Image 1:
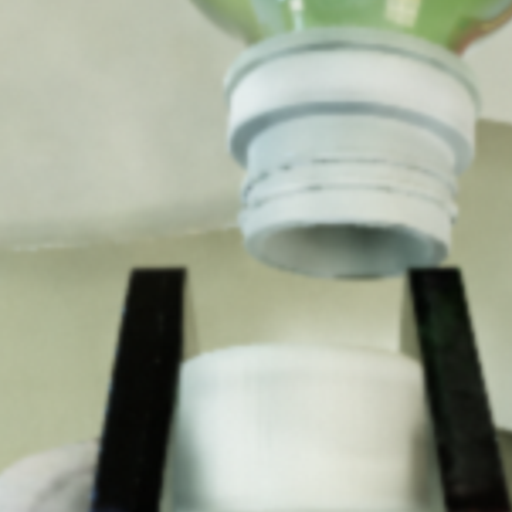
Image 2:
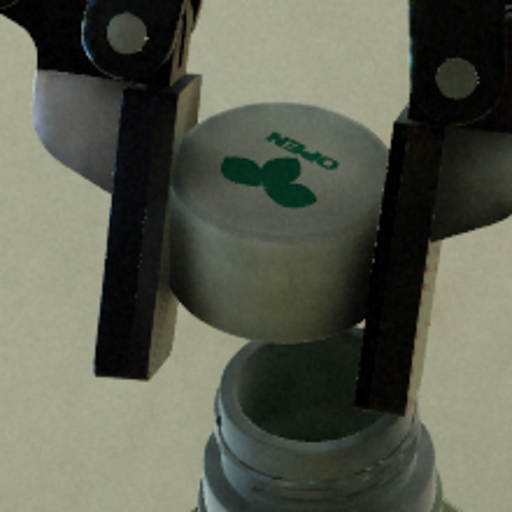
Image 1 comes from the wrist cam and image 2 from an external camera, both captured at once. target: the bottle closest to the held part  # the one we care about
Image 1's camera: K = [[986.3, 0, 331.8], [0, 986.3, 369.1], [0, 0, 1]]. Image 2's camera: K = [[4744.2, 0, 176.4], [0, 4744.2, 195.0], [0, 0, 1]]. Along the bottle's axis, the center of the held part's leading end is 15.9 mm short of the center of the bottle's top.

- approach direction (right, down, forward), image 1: [0.05, -0.98, 0.19]
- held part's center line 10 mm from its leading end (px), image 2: (281, 212)

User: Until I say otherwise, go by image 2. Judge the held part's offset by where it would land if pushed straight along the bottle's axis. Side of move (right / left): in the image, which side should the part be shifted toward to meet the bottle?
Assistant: Right
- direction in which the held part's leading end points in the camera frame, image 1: [-0.02, -0.97, 0.23]
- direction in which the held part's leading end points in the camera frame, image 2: [-0.02, 0.78, 0.63]
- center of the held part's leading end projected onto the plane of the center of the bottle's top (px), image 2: (284, 362)

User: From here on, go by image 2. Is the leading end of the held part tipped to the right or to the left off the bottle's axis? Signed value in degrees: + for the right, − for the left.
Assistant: -4

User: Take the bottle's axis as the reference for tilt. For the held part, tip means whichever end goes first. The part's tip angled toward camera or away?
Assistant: toward
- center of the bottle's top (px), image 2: (315, 385)
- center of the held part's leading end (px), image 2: (279, 272)
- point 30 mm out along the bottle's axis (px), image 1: (335, 498)
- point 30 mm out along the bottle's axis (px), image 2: (306, 213)

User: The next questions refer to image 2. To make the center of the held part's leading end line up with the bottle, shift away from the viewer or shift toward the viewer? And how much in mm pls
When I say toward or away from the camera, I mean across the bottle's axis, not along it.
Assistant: toward, 4.7 mm

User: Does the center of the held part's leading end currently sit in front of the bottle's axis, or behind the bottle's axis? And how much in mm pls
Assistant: behind, 4.7 mm
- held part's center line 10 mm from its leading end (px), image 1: (301, 458)
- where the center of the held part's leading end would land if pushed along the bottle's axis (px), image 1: (307, 241)
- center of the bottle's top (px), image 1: (346, 253)
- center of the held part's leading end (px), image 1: (300, 372)

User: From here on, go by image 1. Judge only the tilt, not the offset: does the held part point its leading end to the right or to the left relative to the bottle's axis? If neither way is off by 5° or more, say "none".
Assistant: none

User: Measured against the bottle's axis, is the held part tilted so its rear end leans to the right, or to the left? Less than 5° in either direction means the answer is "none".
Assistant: none

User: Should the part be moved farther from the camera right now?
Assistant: Yes

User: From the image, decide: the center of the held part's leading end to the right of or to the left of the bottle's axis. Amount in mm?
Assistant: left, 4.8 mm

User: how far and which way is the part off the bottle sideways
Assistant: 4.8 mm left
